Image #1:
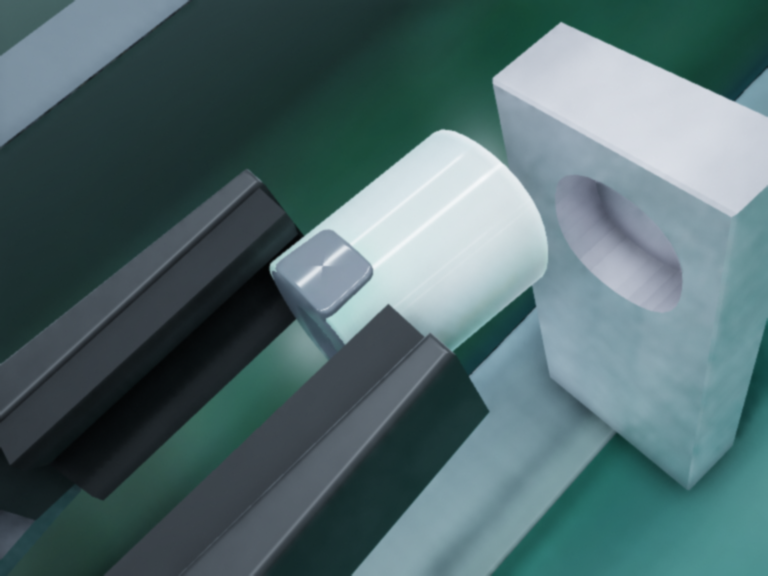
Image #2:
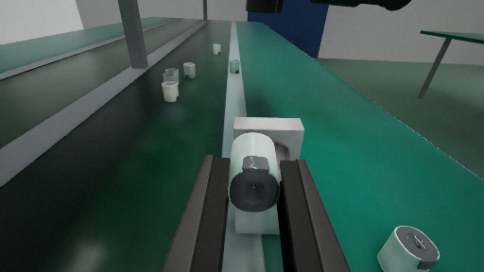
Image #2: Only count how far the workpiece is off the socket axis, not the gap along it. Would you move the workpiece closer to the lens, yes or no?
No
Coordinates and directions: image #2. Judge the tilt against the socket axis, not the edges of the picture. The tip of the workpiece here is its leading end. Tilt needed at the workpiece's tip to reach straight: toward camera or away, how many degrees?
Toward, 2°
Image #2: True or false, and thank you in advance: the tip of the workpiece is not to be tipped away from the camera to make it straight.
True
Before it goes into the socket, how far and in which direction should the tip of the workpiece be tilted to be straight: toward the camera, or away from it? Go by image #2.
2° toward the camera
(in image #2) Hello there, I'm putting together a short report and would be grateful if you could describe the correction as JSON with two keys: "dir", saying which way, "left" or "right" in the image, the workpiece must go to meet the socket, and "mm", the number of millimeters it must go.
{"dir": "right", "mm": 11}
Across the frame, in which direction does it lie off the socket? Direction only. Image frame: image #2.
left
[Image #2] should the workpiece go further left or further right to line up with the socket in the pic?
further right
